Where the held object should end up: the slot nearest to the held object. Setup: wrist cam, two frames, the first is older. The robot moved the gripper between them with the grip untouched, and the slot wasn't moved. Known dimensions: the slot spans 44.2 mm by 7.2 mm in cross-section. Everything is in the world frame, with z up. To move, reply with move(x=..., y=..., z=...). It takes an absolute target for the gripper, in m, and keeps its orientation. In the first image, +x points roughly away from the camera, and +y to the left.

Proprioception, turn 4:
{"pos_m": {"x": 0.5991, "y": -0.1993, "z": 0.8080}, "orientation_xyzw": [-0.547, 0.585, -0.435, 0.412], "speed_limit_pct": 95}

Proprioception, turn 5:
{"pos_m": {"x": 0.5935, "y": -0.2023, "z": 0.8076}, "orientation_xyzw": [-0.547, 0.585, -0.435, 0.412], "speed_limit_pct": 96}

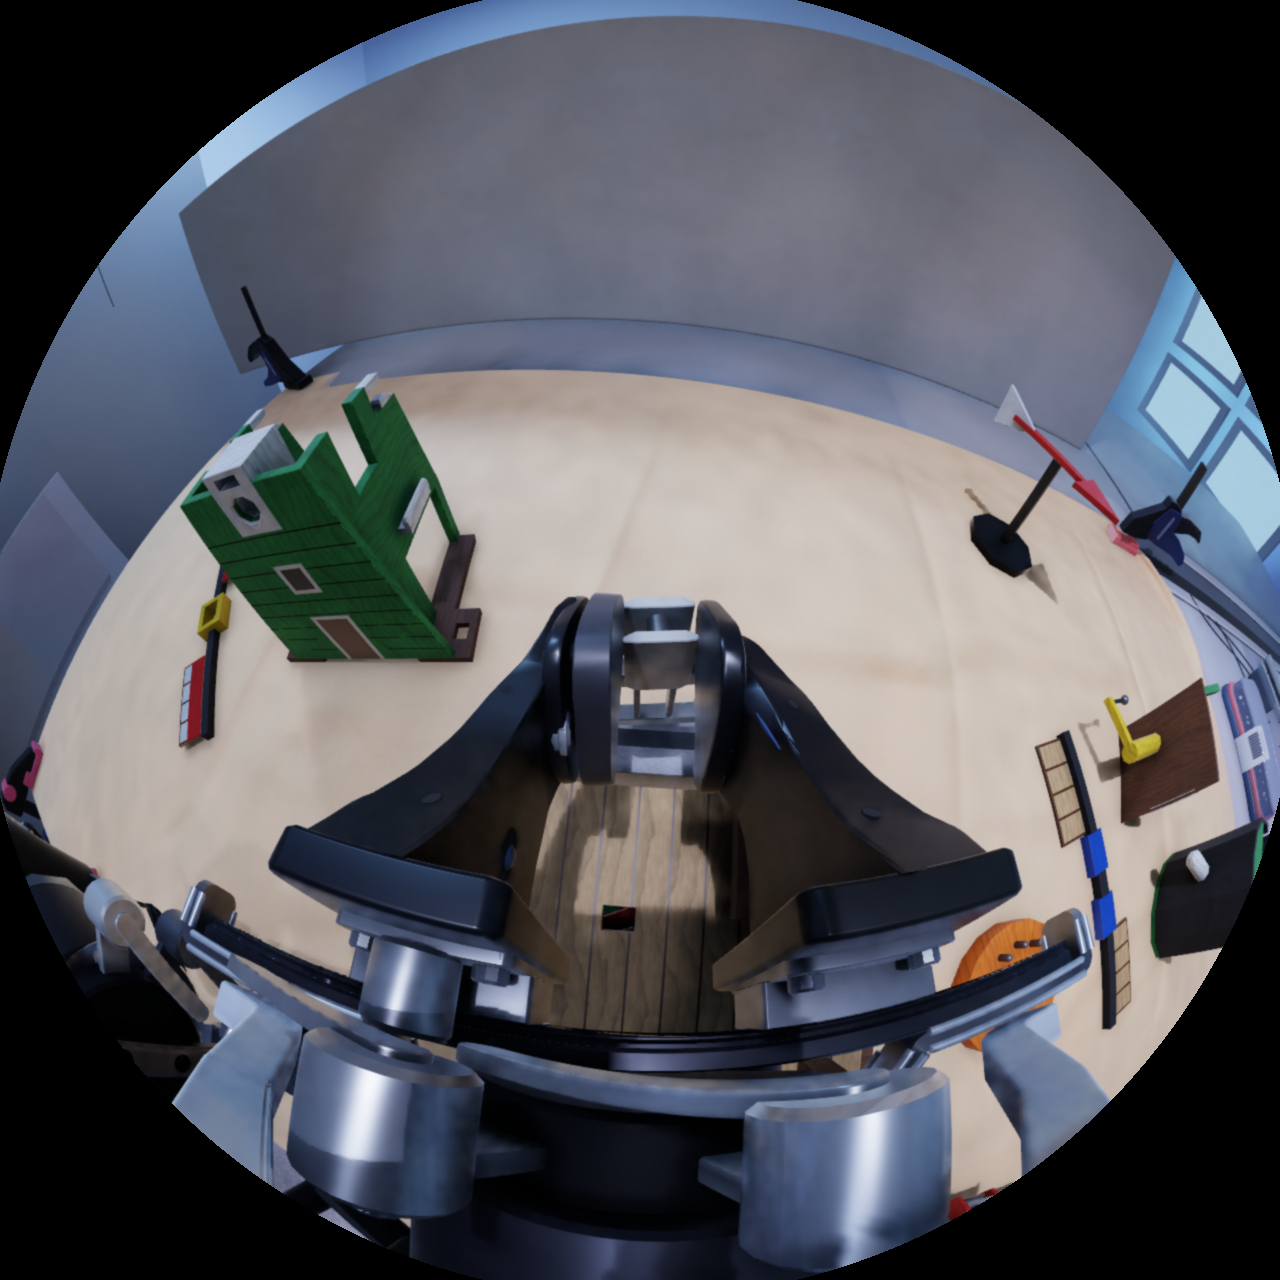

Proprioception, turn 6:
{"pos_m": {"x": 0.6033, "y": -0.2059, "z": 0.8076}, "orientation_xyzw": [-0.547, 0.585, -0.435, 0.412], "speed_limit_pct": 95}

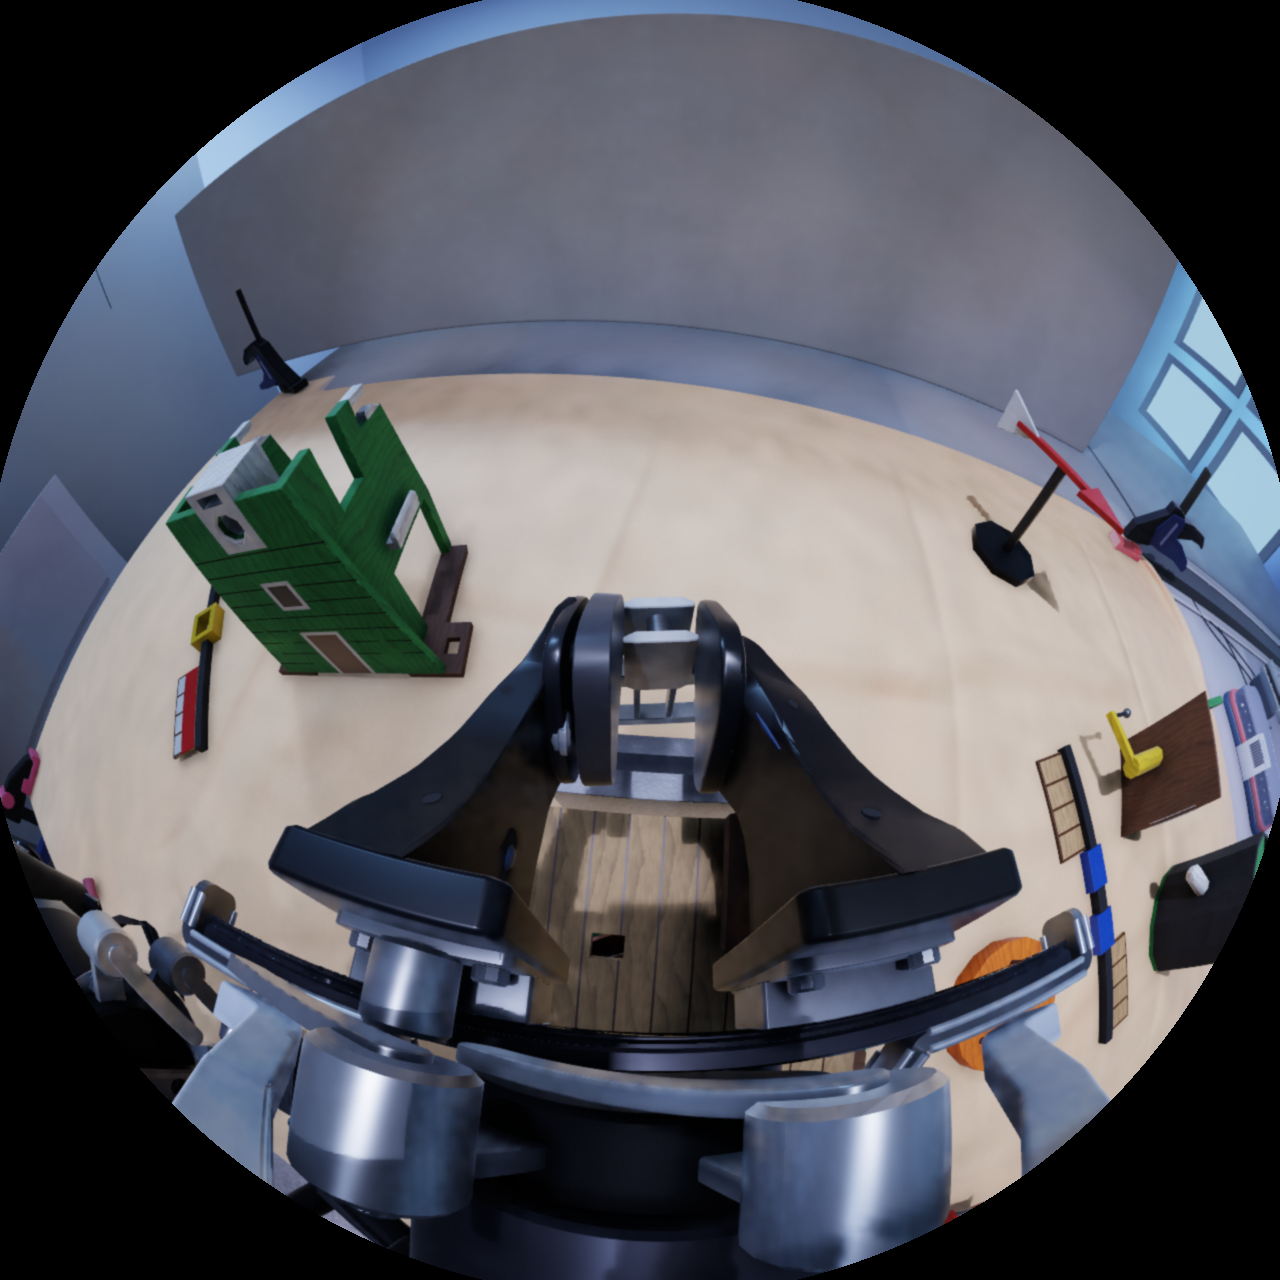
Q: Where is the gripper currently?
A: {"x": 0.6033, "y": -0.2059, "z": 0.8076}

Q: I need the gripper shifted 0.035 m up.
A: move(x=0.6033, y=-0.2059, z=0.8426)
